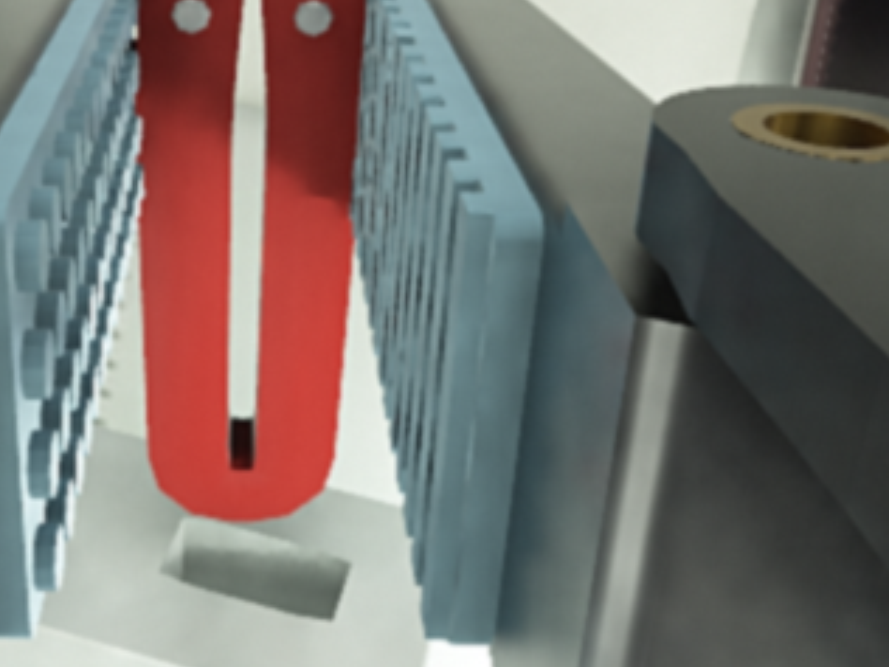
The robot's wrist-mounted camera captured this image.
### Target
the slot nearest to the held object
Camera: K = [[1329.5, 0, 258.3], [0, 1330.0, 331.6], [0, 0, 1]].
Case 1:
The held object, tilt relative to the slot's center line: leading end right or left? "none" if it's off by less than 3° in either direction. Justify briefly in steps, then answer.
Leading end at (240, 495)
50 mm back along its center line: (250, 90)
If it were straight, that would be at (270, 92)
The difference has a component of 19.7 px left
At about 11.99 px/mm, that's 19.7 / 11.99 = 1.6 mm
Its rear end leans asin(1.6 / 50) = 2° that way, so its leading end points right
Answer: none
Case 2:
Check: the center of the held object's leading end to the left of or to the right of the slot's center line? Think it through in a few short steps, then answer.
Leading end at (240, 495), slot at (255, 567)
Gap along the axis ≈ 7.7 mm
Pushed straight in, it lands at (236, 541)
Its miss has a component of 21.3 px left
Scale that way ≈ 9.02 px/mm
Offset = 21.3 / 9.02 = 2.4 mm
Answer: Left
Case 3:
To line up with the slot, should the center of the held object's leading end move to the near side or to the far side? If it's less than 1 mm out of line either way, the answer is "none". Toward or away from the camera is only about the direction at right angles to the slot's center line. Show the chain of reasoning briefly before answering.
Leading end at (240, 495), slot at (255, 567)
Gap along the axis ≈ 7.7 mm
Pushed straight in, it lands at (236, 541)
Its miss has a component of 24.6 px to the far side
Scale that way ≈ 7.06 px/mm
Offset = 24.6 / 7.06 = 3.5 mm
Answer: Near side
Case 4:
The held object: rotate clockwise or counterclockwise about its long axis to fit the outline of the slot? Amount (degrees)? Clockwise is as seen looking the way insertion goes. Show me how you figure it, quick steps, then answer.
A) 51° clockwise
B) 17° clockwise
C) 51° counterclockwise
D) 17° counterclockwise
Across its leading end, its midline runs from (189, 494) to (290, 495)
Matched to the slot, that would run from (192, 483) to (288, 507)
So it's rolled about 17° counterclockwise
Answer: B
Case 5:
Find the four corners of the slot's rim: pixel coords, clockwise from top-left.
(185, 513), (352, 559), (331, 625), (156, 575)
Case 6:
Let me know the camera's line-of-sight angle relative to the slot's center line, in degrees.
39°
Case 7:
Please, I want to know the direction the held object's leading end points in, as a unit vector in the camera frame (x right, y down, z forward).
[-0.03, 0.76, 0.65]
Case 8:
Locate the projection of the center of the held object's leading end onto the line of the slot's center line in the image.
(260, 521)
